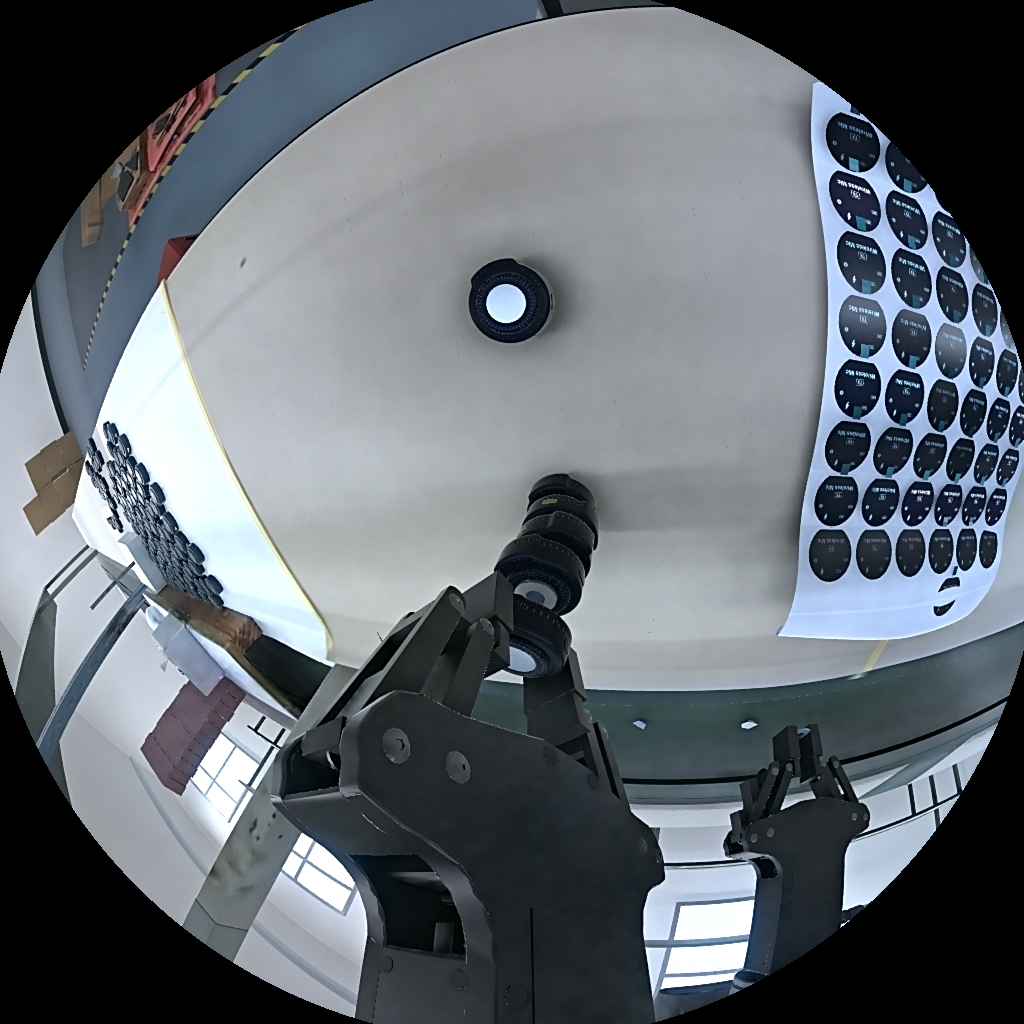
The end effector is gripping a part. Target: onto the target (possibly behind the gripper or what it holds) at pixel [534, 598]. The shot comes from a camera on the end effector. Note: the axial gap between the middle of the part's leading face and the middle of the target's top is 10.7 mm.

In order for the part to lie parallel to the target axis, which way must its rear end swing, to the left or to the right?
right
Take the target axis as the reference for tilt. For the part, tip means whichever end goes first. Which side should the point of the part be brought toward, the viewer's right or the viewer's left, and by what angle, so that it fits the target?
The viewer's left, 4°
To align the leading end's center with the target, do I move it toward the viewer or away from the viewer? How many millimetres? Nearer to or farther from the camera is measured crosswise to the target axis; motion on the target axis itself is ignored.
toward, 1.6 mm
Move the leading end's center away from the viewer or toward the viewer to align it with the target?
toward
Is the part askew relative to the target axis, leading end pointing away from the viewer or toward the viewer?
toward
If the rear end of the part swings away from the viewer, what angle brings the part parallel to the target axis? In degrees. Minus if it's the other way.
-4
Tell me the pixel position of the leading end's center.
(525, 625)
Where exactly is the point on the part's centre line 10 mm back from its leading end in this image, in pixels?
(514, 651)
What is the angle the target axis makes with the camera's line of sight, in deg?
49 degrees
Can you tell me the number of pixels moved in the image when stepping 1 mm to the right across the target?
3.0
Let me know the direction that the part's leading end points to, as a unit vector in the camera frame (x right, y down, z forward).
[0.35, -0.58, 0.74]
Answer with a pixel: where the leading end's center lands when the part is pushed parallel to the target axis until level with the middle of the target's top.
(533, 601)
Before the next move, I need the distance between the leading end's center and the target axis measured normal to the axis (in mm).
1.7 mm
